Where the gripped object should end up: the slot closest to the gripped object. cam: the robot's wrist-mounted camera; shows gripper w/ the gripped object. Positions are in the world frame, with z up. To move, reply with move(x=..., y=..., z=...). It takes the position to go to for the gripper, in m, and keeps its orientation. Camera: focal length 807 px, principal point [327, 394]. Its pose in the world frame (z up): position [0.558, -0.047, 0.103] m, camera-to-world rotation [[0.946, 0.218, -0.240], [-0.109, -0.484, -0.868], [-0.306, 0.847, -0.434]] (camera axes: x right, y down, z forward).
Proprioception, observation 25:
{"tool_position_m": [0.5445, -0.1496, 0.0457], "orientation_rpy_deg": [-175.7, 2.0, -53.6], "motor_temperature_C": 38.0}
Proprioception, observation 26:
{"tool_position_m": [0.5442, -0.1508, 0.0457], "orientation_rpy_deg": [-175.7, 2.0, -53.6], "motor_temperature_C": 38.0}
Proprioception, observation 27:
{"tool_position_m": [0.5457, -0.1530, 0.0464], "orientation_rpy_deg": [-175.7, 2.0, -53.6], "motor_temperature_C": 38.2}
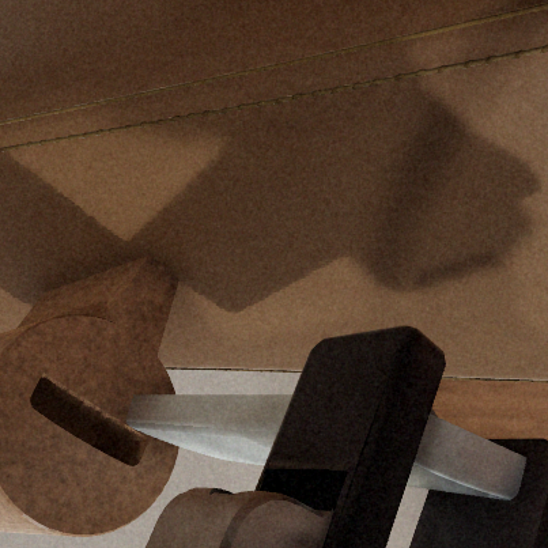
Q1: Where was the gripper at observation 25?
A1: [0.5445, -0.1496, 0.0457]
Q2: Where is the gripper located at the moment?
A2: [0.5457, -0.1530, 0.0464]
